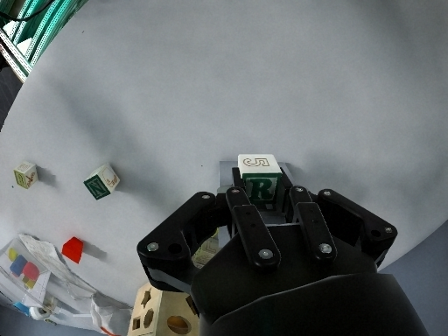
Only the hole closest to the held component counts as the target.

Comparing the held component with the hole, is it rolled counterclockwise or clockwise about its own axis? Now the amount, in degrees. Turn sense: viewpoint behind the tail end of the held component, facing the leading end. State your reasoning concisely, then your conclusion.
Across its leading end, its midline runs from (238, 193) to (272, 193)
Matched to the hole, that would run from (238, 193) to (272, 193)
So it's rolled about 0°
=> 0°
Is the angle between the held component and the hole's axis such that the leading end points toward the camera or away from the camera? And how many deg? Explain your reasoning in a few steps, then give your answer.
If it were straight, the held component would be seen about 55° from end-on
It's seen about 53° from end-on
Its tail end leans 55 - 53 = 2° toward the camera, so its leading end points away from the camera
=> away, 2°
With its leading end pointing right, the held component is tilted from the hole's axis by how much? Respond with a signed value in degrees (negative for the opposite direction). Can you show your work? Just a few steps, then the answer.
Leading end at (255, 193)
30 mm back along its center line: (259, 162)
If it were straight, that would be at (259, 162)
The difference has a component of 0.8 px left
At about 1.27 px/mm, that's 0.8 / 1.27 = 0.6 mm
Its tail end leans asin(0.6 / 30) = 1° that way, so its leading end points right
=> 1
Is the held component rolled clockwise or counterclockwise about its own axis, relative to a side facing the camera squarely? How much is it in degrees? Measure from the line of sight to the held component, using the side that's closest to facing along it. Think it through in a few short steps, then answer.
Across its leading end, its midline runs from (238, 193) to (272, 193)
Square to the camera, that would run from (238, 191) to (273, 195)
So it's rolled about 12° counterclockwise
=> counterclockwise, 12°
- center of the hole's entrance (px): (252, 197)
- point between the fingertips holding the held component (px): (256, 178)
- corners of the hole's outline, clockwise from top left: (232, 187), (266, 187), (273, 208), (235, 209)
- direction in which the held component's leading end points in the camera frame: [0.00, 0.87, 0.50]
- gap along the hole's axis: 3.4 mm
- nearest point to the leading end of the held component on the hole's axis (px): (252, 194)
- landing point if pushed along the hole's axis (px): (255, 196)
